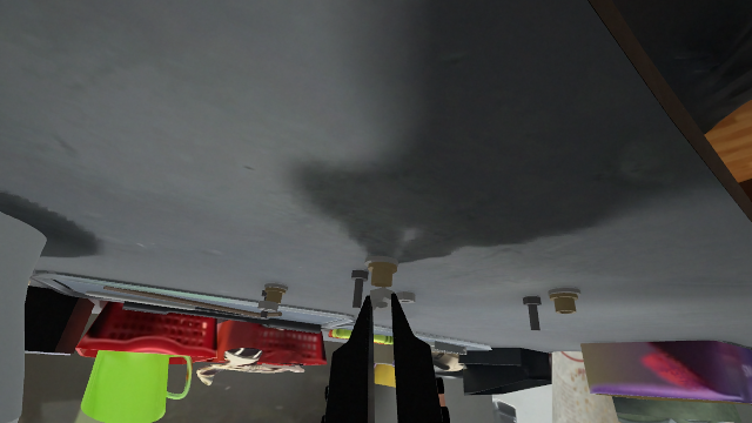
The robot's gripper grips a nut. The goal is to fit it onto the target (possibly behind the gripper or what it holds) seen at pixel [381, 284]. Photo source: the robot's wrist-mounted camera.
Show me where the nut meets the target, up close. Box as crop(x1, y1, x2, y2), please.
crop(340, 260, 460, 380)
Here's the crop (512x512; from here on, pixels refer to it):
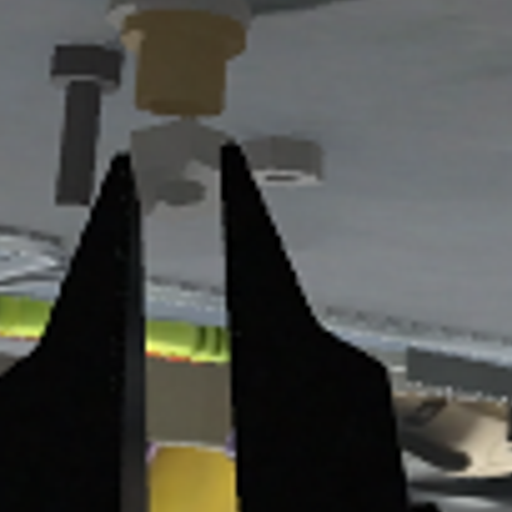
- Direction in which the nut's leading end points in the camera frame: [-0.03, -0.69, 0.72]
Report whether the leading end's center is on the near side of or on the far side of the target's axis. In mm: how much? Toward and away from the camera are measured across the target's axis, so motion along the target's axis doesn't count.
Unclear from this view: somewhere between 2.0 mm to the near side and 8.0 mm to the far side. I'd look again from closer, or from another side.
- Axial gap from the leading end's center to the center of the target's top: 4.8 mm
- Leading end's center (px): (178, 151)
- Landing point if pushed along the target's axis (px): (181, 107)
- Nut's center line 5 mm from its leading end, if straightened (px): (175, 198)
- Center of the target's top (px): (178, 107)
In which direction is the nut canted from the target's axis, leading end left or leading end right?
Left
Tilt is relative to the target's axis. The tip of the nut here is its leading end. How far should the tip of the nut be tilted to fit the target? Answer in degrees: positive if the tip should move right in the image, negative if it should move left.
+5°
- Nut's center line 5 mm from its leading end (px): (180, 192)
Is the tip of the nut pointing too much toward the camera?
No
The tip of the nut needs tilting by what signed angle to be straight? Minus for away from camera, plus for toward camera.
+21°
